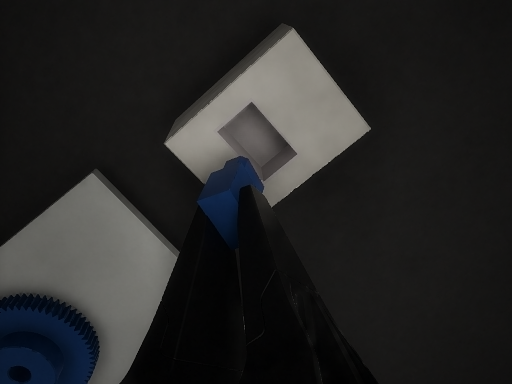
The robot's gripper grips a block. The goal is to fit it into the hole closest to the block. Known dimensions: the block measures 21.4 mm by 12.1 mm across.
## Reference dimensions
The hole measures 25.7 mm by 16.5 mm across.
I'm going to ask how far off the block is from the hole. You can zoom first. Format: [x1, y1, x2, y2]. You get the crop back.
[150, 50, 400, 300]
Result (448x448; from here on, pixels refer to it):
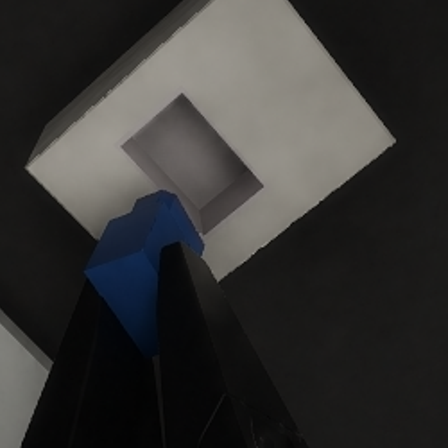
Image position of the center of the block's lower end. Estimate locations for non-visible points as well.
[173, 226]
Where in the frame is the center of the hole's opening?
[193, 166]
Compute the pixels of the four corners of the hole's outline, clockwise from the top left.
[119, 146], [182, 92], [264, 186], [203, 236]
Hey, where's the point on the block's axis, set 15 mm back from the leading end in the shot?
[157, 269]
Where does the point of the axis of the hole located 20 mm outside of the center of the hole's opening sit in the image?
[198, 199]
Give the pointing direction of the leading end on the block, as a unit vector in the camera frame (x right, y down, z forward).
[0.18, -0.56, 0.81]
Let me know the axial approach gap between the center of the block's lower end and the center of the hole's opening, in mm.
4.1
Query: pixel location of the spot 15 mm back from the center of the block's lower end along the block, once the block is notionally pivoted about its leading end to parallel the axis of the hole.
[175, 255]
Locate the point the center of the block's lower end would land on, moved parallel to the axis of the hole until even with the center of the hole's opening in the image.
[173, 219]
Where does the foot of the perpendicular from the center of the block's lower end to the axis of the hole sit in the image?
[194, 173]
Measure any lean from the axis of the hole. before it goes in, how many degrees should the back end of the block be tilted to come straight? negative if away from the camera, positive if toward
+10°
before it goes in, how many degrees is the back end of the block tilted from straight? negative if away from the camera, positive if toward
-10°
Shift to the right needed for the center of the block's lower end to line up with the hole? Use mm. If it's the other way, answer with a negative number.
5.2
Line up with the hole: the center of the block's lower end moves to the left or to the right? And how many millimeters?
5.2 mm right
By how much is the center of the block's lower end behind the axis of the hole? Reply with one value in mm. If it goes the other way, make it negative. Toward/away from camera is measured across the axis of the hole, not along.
10.7
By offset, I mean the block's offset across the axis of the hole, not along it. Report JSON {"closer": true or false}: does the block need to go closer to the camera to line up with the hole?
{"closer": true}
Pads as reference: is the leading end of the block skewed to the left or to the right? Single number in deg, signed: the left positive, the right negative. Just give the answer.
0
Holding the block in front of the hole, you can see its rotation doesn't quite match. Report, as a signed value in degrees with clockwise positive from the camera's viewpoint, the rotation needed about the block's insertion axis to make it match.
-14 degrees
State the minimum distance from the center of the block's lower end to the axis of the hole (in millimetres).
11.9
